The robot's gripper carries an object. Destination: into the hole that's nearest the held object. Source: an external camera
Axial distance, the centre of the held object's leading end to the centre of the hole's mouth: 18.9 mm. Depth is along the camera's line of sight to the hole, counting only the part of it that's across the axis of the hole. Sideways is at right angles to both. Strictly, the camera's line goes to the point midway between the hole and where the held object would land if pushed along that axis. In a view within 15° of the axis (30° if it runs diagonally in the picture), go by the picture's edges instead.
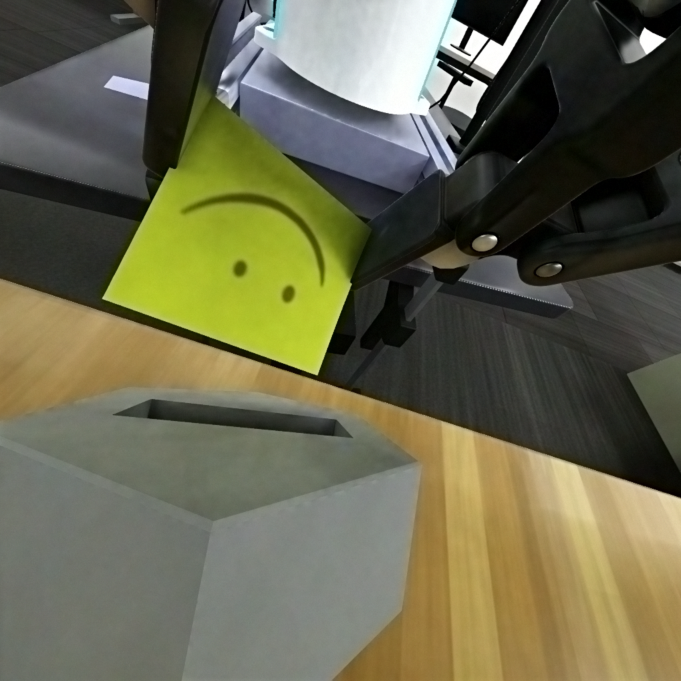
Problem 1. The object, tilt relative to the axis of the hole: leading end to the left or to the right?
Left

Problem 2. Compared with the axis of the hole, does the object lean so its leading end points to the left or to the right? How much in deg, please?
11° left

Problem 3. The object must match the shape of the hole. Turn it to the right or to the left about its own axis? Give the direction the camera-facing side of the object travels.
Left

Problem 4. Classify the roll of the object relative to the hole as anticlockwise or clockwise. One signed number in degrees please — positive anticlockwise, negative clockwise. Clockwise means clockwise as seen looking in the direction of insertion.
20

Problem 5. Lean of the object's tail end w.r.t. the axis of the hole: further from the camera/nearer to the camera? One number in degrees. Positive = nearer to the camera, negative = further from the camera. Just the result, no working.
-1

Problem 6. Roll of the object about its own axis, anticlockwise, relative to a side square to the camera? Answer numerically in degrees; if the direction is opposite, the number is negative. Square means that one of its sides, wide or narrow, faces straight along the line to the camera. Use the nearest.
12
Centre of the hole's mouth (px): [248, 417]
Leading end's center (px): [226, 343]
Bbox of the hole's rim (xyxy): [111, 398, 353, 438]
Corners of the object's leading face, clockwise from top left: [102, 298], [114, 303], [295, 367], [317, 375]
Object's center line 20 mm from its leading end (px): [254, 277]
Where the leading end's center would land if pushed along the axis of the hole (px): [212, 412]
